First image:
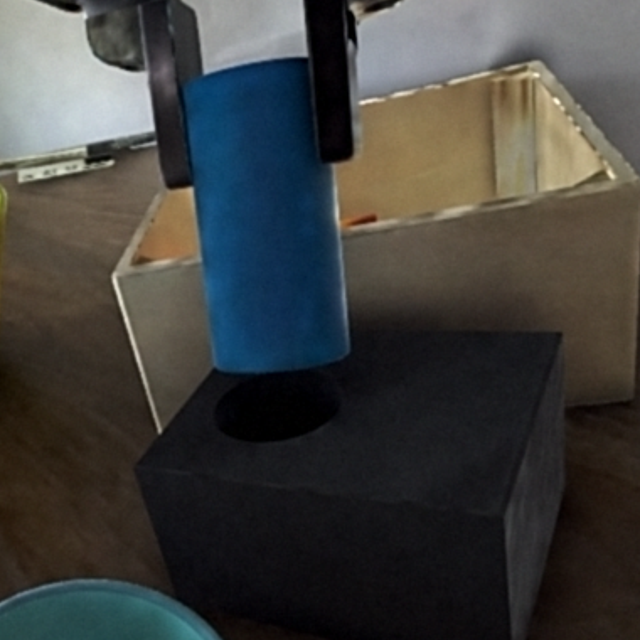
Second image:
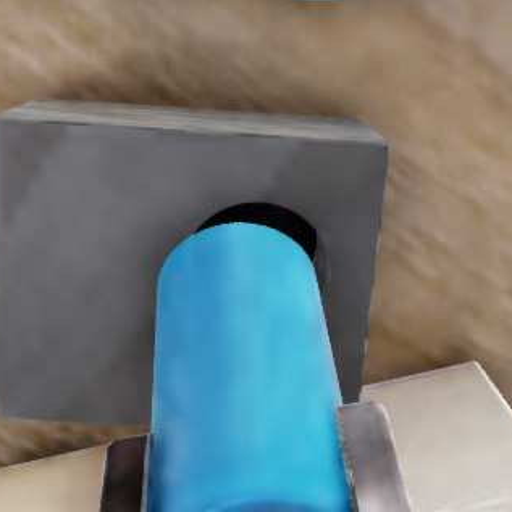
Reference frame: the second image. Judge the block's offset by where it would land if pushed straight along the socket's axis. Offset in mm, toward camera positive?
1.8 mm
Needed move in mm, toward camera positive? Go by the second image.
-1.8 mm
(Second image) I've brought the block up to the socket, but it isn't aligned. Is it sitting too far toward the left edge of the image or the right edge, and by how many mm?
The left edge, 3.8 mm
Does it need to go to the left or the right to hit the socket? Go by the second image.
right
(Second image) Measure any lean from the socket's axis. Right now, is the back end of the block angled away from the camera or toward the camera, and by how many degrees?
Away from the camera, 20 degrees
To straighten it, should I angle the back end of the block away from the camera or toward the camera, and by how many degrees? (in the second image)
Toward the camera, 20 degrees
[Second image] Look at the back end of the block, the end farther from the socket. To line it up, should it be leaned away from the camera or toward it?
Toward it
